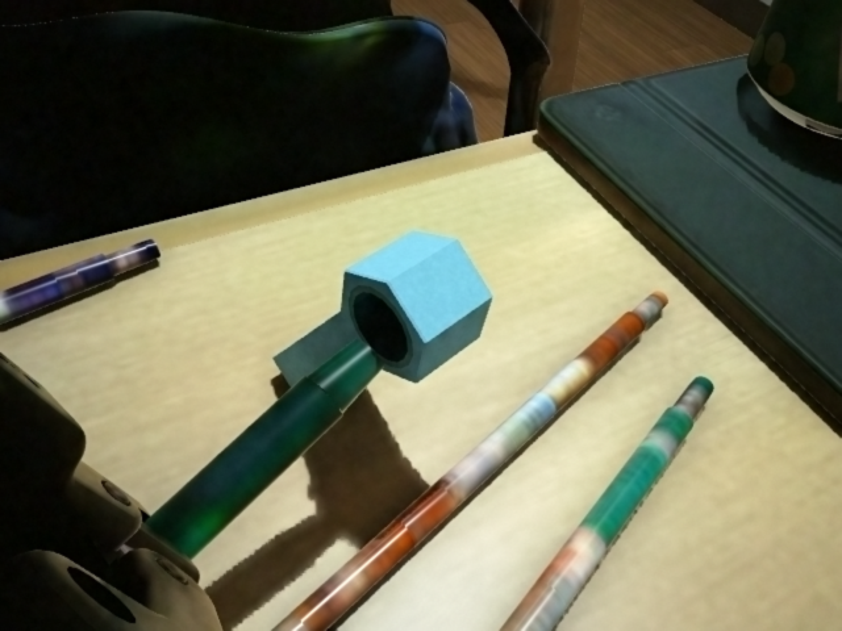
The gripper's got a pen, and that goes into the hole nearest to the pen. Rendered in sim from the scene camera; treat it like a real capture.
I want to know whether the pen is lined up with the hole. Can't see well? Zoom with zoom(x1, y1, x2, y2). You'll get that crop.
zoom(210, 220, 480, 490)
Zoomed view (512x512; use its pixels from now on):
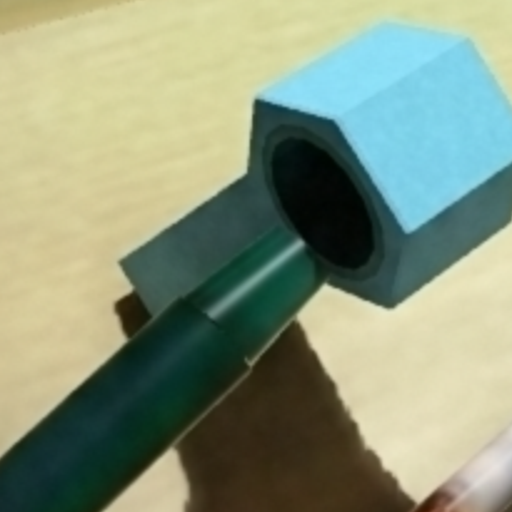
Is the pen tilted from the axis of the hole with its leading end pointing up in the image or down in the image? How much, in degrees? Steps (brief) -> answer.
Leading end at [302, 251]
30 mm back along its center line: [104, 435]
If it were straight, that would be at [87, 395]
The difference has a component of 44.8 px down in the image
At about 9.42 px/mm, that's 44.8 / 9.42 = 4.8 mm
Its back end leans asin(4.8 / 30) = 9° that way, so its leading end points up in the image
Answer: Up, 9°
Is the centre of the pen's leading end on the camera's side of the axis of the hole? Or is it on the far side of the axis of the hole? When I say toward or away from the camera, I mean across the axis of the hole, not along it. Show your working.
Leading end at [302, 251], hole at [321, 204]
Gap along the axis ≈ 2.6 mm
Pushed straight in, it lands at [319, 240]
Its miss has a component of 21.5 px away from the camera
Scale that way ≈ 4.17 px/mm
Offset = 21.5 / 4.17 = 5.2 mm
Answer: Far side
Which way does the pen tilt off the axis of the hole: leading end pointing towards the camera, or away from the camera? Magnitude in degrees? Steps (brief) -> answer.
If it were straight, the pen would be seen about 63° from end-on
It's seen about 78° from end-on
Its back end leans 78 - 63 = 15° away from the camera, so its leading end points towards the camera
Answer: Towards, 15°
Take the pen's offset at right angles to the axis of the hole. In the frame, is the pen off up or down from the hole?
down
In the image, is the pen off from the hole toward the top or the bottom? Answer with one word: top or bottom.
bottom
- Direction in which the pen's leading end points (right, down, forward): [0.70, -0.65, 0.29]
